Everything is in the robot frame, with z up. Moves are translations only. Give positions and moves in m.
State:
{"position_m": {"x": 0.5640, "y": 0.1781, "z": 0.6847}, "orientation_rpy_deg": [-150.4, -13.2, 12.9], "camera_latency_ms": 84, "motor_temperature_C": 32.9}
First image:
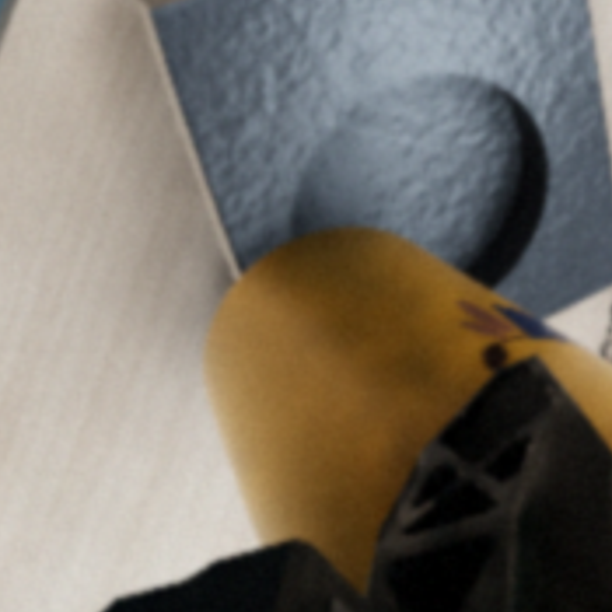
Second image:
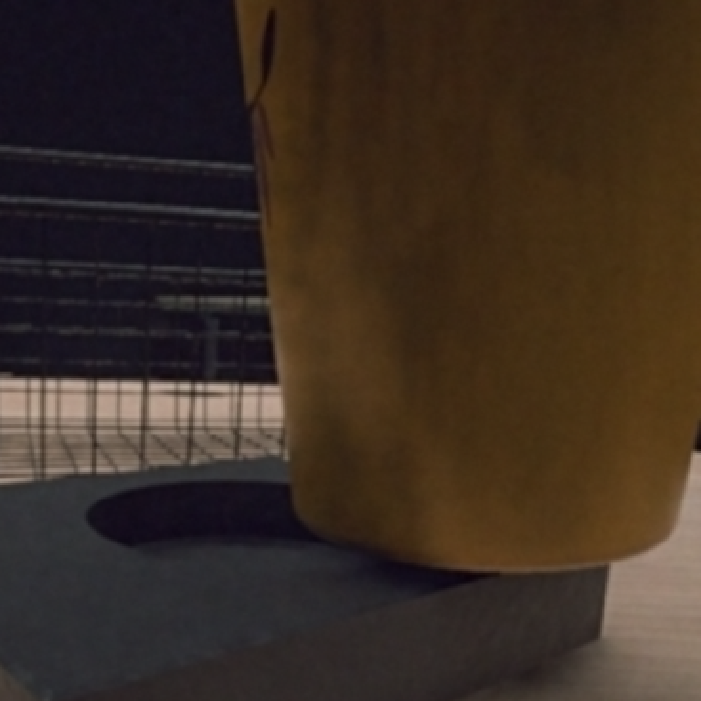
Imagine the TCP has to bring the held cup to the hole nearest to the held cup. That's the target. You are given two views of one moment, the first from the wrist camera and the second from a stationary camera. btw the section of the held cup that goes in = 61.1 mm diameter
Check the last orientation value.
[-150.4, -13.2, 12.9]
